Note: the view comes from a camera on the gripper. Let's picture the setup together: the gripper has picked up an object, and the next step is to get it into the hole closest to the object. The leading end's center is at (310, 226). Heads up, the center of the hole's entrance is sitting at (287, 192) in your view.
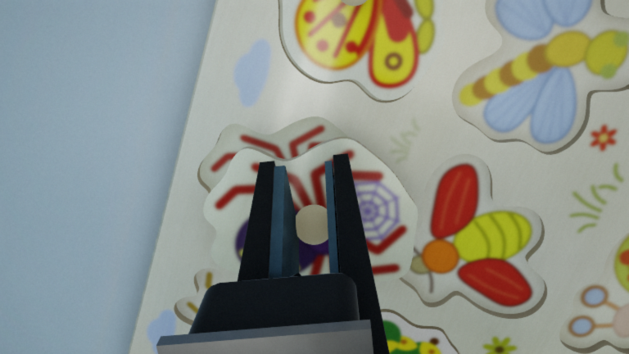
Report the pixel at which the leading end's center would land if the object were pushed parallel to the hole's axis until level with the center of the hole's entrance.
(316, 189)
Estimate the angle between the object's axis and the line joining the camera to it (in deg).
20°
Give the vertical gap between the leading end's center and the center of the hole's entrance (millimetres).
31.5 mm
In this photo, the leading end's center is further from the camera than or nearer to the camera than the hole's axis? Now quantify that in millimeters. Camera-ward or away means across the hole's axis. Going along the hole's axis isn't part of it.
Nearer, 3.8 mm
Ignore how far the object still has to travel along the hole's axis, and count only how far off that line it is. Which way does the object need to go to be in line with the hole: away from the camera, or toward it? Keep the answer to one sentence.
It needs to go away from the camera.
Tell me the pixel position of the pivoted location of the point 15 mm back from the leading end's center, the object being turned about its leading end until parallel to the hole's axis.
(306, 248)
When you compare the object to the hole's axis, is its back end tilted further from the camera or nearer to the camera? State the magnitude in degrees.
Nearer, 6°
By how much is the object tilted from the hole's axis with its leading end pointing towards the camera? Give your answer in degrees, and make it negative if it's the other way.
-6
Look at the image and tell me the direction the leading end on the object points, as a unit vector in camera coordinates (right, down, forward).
[0.04, -0.26, 0.97]
